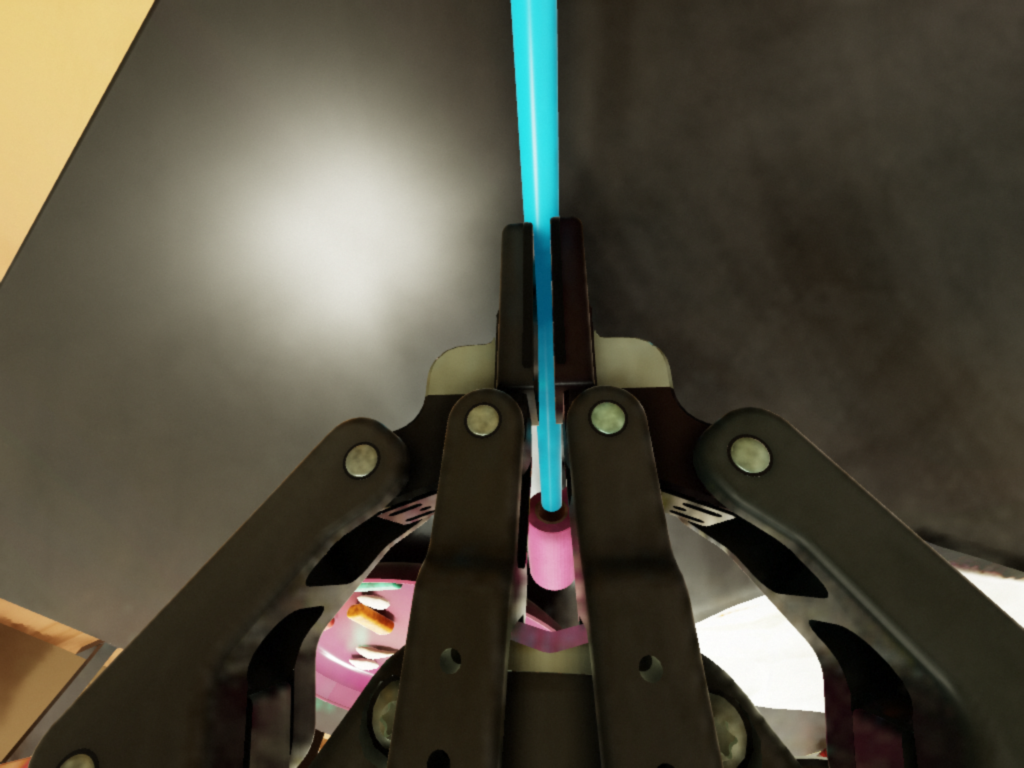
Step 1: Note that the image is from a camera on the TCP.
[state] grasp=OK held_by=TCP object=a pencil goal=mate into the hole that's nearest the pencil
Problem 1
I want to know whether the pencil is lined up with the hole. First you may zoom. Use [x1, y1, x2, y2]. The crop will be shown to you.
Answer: [490, 390, 620, 520]
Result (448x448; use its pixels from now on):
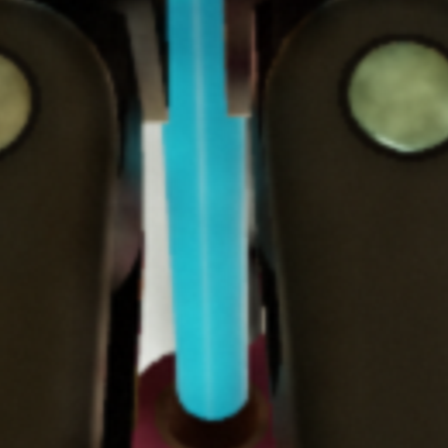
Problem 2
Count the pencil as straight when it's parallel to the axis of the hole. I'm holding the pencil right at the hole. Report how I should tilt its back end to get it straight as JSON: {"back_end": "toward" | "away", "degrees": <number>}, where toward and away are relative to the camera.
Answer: {"back_end": "away", "degrees": 4.5}
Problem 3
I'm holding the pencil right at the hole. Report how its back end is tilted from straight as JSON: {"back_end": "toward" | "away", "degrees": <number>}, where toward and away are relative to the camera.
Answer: {"back_end": "toward", "degrees": 4.5}
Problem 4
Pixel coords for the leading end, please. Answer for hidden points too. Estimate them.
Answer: [212, 391]
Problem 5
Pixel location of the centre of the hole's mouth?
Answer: [211, 413]
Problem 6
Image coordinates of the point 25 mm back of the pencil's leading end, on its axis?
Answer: [206, 227]
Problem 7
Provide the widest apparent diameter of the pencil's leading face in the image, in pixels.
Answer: 70
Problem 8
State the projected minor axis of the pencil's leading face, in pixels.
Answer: 59
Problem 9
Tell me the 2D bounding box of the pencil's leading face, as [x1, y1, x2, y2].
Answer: [177, 362, 247, 421]
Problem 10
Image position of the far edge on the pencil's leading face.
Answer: [211, 362]
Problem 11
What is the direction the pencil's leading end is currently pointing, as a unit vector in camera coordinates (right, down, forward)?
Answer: [0.08, 0.78, 0.62]
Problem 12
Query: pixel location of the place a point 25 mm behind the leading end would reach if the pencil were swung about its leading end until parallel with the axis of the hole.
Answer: [206, 211]
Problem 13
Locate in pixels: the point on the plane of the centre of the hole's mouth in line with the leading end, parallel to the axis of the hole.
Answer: [213, 415]
